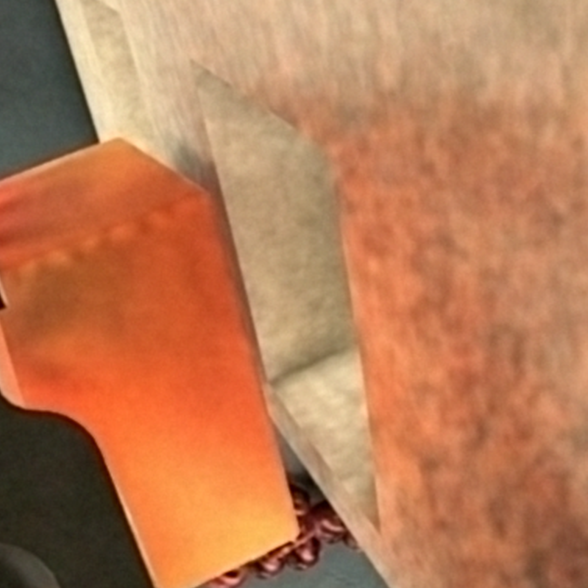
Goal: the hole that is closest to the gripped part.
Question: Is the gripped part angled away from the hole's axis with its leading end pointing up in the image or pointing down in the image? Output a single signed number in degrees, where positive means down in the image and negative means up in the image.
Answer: -2

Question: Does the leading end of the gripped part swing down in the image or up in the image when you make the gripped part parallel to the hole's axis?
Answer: Down

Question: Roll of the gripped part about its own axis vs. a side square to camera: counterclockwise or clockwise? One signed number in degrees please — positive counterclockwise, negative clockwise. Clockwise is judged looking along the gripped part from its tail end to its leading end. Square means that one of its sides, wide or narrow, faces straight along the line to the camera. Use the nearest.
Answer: -31

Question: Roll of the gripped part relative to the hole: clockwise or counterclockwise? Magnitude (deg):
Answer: Counterclockwise, 7°

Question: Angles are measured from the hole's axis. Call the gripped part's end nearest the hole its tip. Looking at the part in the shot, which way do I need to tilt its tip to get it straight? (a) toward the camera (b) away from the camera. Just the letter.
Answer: a

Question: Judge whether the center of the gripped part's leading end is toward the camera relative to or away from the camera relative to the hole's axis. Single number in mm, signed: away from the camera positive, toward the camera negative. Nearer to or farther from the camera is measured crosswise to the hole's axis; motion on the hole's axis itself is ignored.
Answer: 15.0

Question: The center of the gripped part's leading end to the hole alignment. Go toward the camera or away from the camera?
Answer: Toward
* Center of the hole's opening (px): (289,301)
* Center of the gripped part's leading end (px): (213,333)
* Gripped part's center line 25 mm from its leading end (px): (61,400)
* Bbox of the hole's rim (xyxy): [188, 56, 382, 538]
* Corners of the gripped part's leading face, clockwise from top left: (121,133), (217,186), (306,535), (210,423)
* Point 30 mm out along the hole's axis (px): (82,387)
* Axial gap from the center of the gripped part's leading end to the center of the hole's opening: 8.8 mm
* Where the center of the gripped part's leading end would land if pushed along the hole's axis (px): (265,311)
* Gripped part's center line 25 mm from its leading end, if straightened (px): (59,396)
